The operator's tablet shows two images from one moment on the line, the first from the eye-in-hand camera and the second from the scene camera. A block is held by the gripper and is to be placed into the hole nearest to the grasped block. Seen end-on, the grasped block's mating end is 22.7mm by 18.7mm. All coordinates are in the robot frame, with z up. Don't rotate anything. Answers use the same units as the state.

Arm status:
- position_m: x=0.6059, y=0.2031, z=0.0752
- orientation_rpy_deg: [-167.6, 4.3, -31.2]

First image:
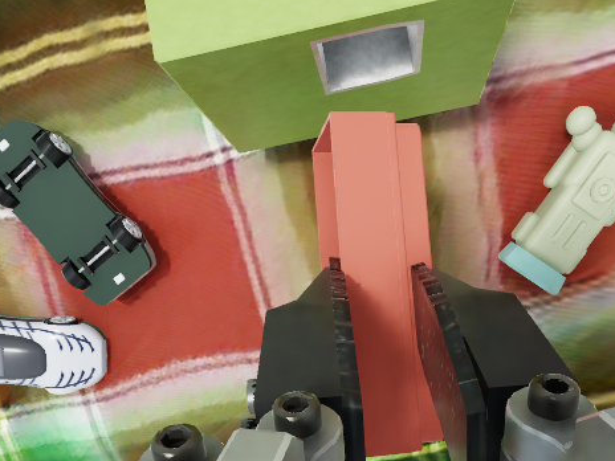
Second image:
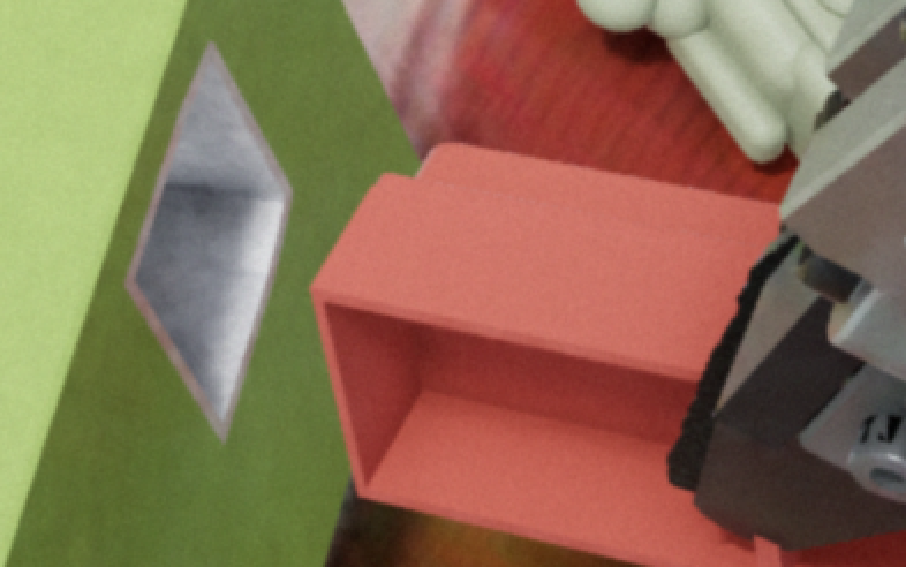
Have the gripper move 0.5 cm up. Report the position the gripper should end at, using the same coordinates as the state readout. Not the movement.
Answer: x=0.6059, y=0.2031, z=0.0802
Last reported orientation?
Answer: [-167.6, 4.3, -31.2]
